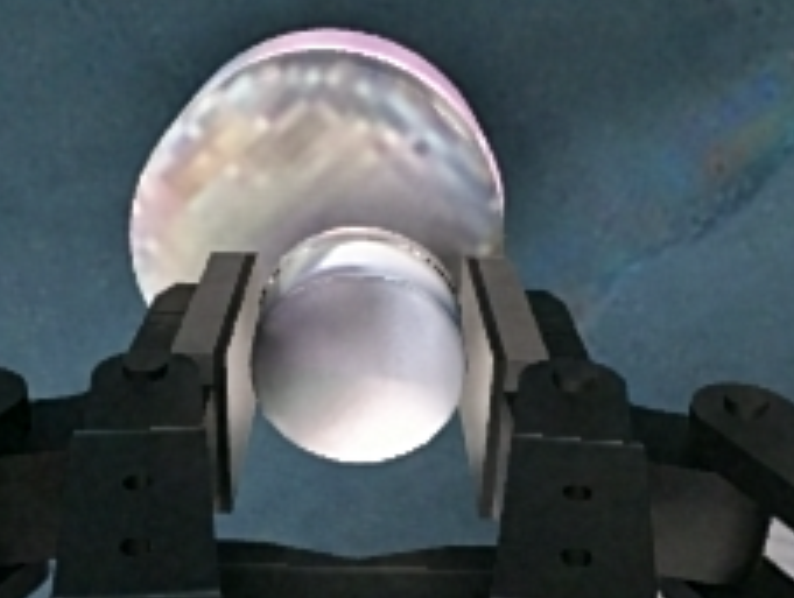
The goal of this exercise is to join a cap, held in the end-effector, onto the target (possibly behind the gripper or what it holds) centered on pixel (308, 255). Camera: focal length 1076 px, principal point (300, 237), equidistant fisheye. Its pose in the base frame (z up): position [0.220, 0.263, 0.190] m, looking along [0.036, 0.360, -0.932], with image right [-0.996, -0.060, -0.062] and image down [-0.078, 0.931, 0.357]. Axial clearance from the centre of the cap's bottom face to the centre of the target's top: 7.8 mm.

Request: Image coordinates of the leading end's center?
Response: (360, 315)
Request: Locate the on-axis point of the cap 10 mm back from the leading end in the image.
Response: (358, 344)
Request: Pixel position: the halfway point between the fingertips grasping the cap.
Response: (359, 333)
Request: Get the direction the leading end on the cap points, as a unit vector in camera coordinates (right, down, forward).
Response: [0.07, -0.35, 0.93]
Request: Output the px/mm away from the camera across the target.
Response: 5.9
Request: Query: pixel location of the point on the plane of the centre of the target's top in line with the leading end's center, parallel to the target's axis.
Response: (360, 294)
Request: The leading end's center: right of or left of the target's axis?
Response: right
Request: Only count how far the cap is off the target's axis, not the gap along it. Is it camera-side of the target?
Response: No.
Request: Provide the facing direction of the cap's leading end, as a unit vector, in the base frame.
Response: [-0.01, 0.01, -1.00]
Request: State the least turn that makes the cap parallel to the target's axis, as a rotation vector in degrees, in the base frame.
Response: [0, 0, 0]
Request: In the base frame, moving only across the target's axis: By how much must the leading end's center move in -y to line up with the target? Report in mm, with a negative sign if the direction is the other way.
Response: 5.9
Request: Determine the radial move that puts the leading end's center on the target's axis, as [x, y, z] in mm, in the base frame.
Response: [8.6, -5.9, 0.0]
